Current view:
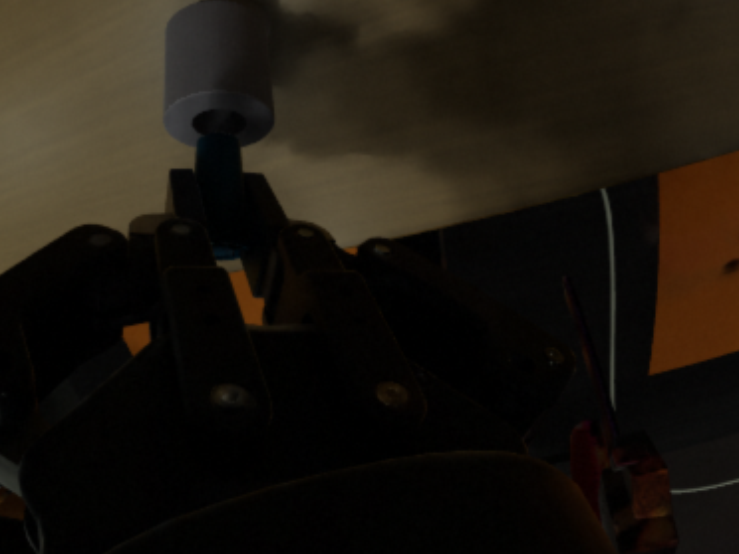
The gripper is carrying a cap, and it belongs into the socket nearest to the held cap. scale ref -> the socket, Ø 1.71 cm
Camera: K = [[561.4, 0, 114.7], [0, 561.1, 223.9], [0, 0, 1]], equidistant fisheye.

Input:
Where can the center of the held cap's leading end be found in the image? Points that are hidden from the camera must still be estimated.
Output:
(218, 142)
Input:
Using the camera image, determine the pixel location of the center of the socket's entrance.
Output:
(219, 123)
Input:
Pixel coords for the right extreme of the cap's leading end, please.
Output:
(240, 142)
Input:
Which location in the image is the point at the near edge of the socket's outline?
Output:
(218, 108)
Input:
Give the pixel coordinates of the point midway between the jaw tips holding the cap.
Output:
(212, 200)
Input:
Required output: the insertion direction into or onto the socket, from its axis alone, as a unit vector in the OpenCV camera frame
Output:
[0.06, -0.93, 0.36]
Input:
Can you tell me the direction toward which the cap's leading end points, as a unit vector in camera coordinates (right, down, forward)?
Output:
[0.07, -0.94, 0.34]
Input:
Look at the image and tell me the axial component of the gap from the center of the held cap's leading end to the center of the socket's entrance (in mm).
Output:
5.7 mm
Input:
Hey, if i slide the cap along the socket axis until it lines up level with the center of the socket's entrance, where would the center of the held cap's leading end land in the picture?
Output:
(217, 127)
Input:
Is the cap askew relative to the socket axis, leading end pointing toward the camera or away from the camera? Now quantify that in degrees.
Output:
Toward, 1.2°
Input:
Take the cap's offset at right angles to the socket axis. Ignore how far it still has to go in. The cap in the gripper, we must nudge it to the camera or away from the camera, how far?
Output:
To the camera, 2.0 mm.
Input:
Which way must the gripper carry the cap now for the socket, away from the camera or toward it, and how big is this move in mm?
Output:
Toward the camera, 2.0 mm.
